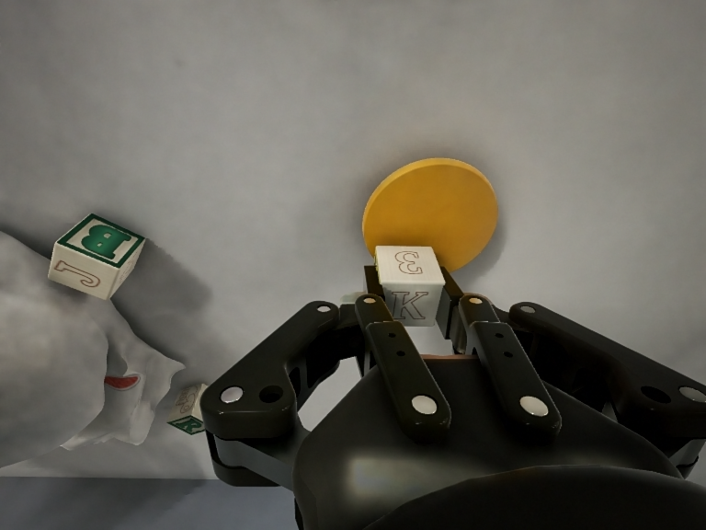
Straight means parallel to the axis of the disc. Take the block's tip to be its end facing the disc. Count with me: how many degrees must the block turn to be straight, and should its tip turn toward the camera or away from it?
2 degrees, toward the camera.
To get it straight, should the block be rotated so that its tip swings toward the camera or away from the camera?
Toward the camera
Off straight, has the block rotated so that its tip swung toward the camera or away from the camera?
Away from the camera
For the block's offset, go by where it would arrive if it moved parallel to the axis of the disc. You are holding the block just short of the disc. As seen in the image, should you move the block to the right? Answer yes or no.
Yes
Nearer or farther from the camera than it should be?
farther
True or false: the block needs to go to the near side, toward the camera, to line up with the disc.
True
